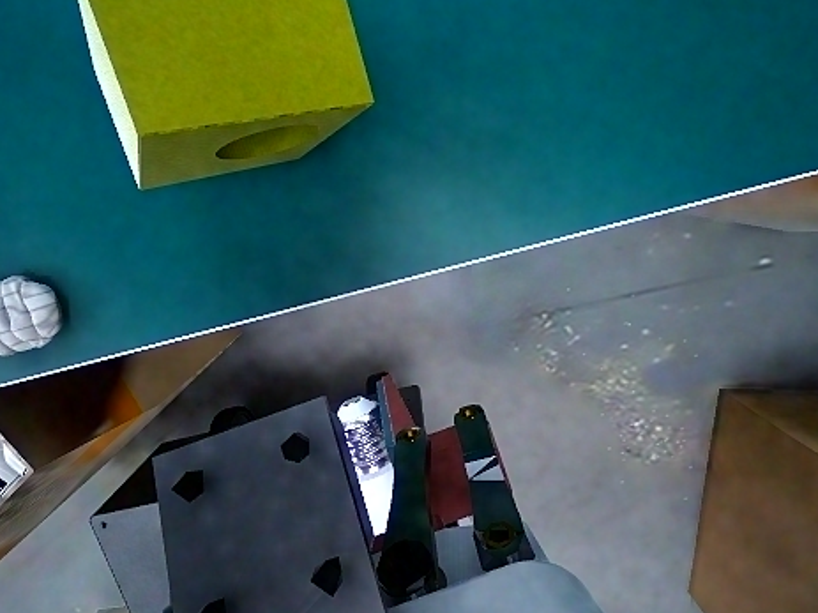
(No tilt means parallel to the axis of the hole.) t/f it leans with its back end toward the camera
true
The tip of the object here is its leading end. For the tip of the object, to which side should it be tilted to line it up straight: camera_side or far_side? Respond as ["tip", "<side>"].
["tip", "camera_side"]
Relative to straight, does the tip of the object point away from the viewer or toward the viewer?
away
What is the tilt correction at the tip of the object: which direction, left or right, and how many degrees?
Right, 2°
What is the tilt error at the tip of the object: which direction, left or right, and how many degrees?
Left, 2°
